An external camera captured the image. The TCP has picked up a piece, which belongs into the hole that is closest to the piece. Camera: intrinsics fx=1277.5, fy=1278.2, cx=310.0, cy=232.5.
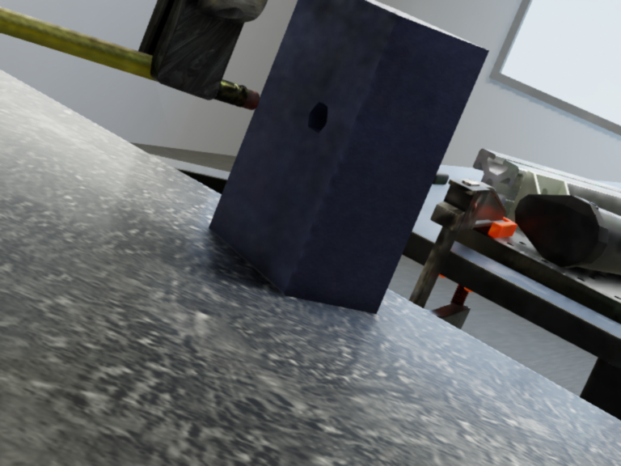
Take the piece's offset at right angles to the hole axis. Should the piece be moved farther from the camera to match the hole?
No
